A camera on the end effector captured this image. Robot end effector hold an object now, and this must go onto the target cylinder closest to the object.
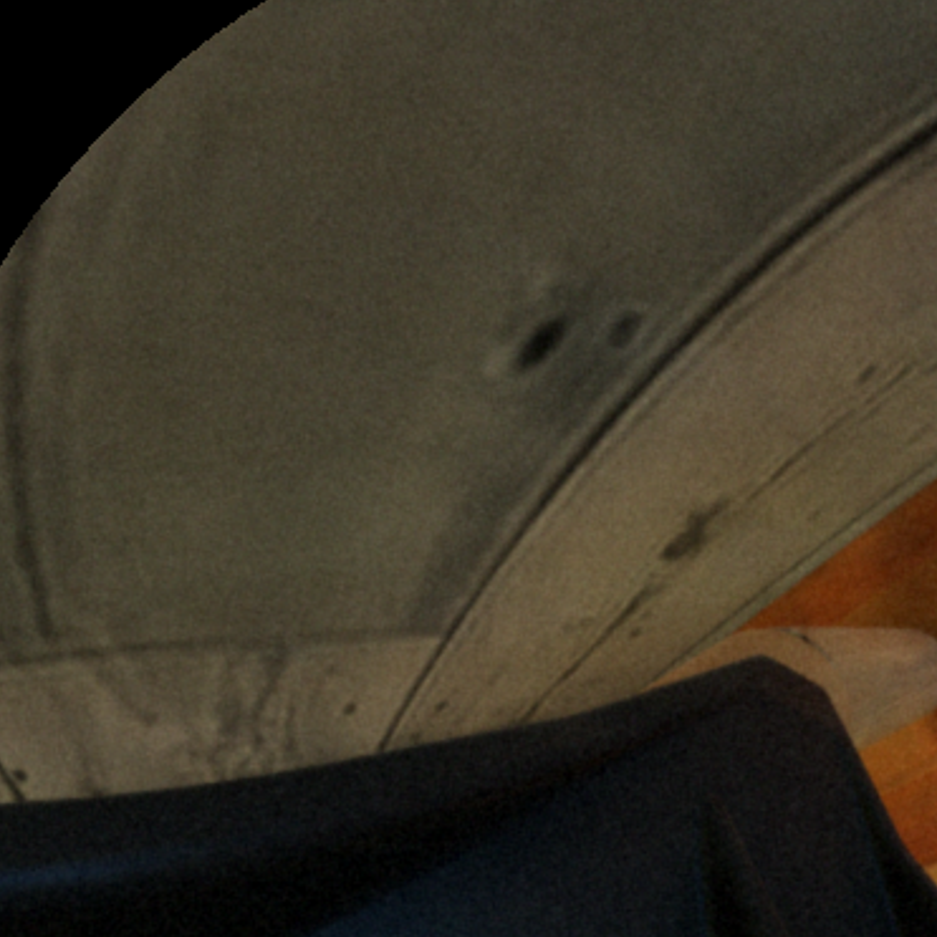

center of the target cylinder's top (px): [772, 707]
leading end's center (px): [768, 710]
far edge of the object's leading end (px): [699, 729]
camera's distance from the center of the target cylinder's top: 10.7 cm
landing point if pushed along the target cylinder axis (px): [788, 705]
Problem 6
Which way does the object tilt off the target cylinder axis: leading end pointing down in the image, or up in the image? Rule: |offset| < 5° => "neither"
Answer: up
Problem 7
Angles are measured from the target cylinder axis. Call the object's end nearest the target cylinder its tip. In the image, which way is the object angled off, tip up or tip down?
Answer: Tip up
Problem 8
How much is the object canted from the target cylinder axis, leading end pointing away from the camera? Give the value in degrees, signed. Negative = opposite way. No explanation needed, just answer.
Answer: 6.9
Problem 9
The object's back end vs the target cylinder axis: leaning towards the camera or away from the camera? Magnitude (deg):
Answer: towards, 6.9°
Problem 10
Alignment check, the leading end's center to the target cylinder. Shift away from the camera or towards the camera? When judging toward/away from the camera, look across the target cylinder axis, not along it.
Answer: away
